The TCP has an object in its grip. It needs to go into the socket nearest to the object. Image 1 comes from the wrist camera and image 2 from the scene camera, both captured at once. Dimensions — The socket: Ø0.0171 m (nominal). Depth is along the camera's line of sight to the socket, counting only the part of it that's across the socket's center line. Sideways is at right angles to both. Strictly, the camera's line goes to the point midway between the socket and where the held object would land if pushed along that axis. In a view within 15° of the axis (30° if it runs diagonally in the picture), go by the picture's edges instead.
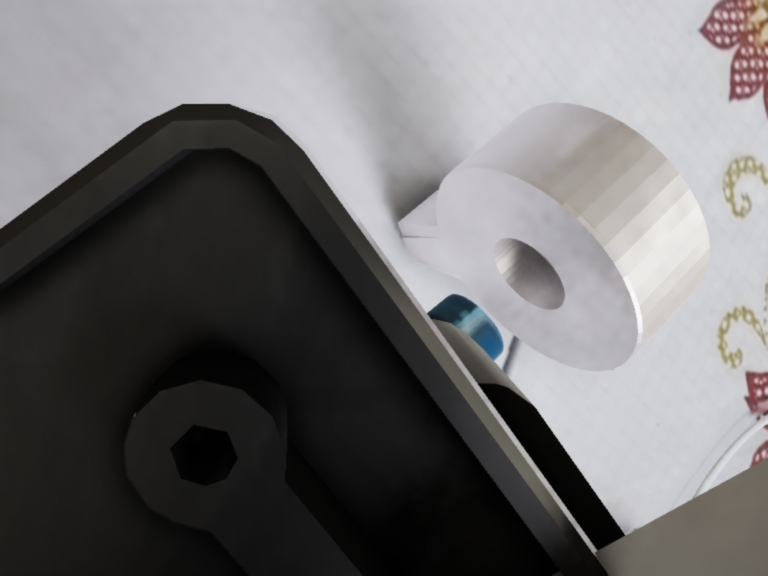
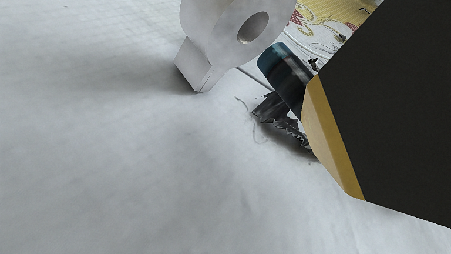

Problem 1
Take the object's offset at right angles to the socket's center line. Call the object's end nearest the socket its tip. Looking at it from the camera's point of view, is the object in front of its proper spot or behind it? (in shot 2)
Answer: behind

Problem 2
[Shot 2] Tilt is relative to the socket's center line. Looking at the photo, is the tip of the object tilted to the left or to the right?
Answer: To the right.

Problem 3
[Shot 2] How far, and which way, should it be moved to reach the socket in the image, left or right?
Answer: 2 mm right

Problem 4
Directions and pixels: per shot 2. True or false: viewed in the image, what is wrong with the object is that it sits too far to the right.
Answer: False
